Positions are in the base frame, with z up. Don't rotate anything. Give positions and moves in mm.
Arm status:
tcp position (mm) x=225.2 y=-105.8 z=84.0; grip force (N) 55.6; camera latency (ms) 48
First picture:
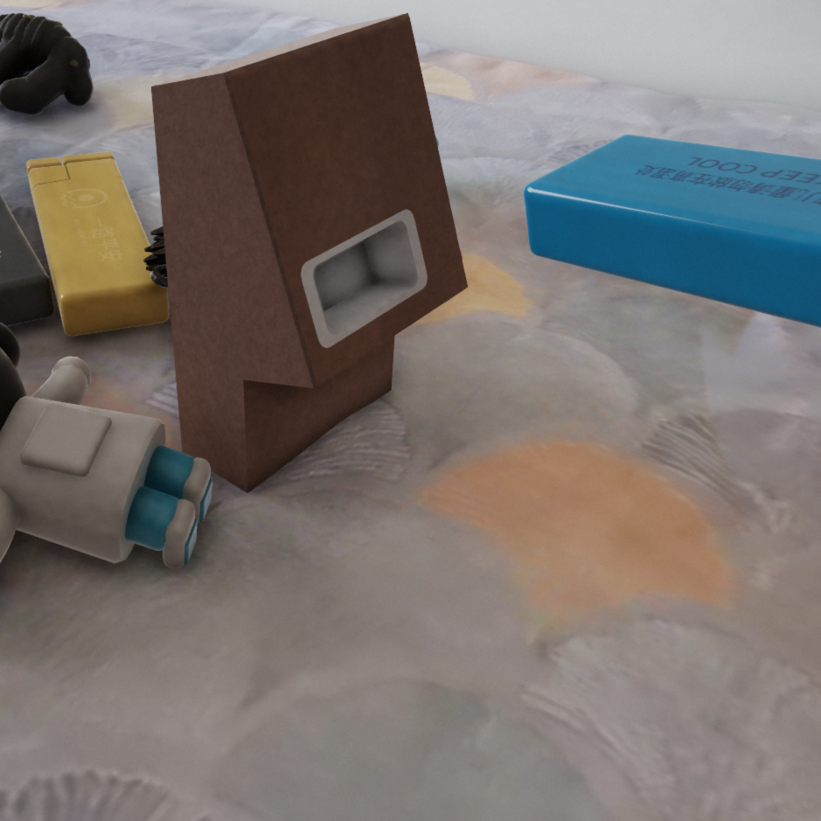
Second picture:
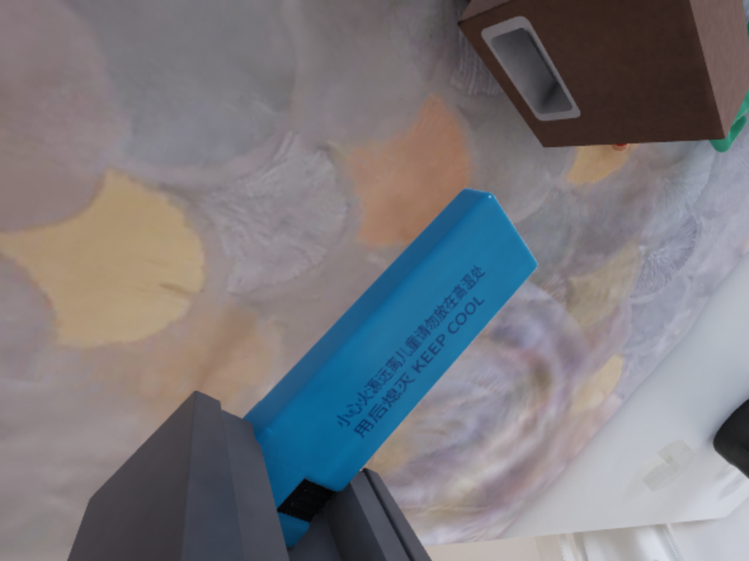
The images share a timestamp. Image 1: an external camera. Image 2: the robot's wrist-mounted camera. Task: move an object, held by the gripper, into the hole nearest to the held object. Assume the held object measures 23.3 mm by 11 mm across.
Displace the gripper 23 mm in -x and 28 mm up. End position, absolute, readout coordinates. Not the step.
x=202.2 y=-105.8 z=112.0
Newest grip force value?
55.6 N
